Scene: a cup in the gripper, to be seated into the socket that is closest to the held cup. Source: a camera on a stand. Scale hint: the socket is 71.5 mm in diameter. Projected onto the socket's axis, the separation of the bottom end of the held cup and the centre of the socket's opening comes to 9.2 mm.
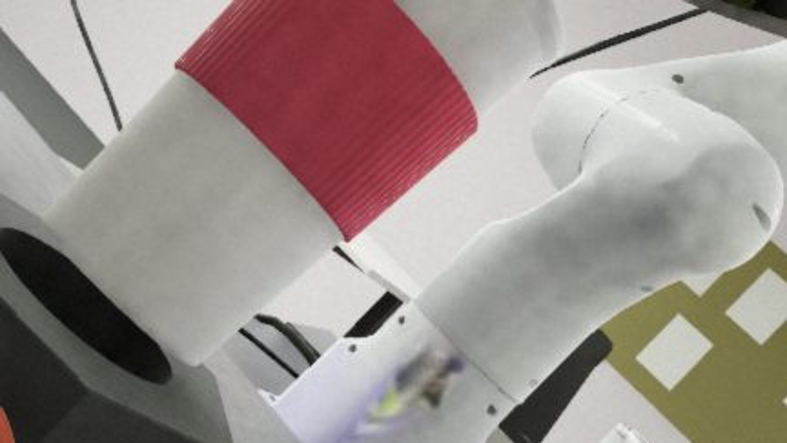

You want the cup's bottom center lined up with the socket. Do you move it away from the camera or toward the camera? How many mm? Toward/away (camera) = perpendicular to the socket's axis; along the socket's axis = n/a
Hard to tell from this view: somewhere between 7.0 mm toward and 4.0 mm away. I'd look again from closer, or from another side.
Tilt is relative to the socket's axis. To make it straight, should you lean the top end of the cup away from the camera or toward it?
toward
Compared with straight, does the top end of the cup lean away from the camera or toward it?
away
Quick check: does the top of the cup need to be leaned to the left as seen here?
Yes.
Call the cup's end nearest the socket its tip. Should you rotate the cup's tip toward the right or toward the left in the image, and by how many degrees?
Toward the right, 2°
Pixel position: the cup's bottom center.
(117, 294)
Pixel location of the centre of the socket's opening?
(87, 305)
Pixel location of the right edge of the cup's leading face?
(193, 367)
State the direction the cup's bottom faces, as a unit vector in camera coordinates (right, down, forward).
[-0.70, 0.70, -0.13]
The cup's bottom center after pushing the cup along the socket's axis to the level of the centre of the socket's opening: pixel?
(97, 315)
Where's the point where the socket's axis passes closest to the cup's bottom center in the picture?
(107, 284)
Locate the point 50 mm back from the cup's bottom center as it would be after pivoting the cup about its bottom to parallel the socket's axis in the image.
(226, 181)
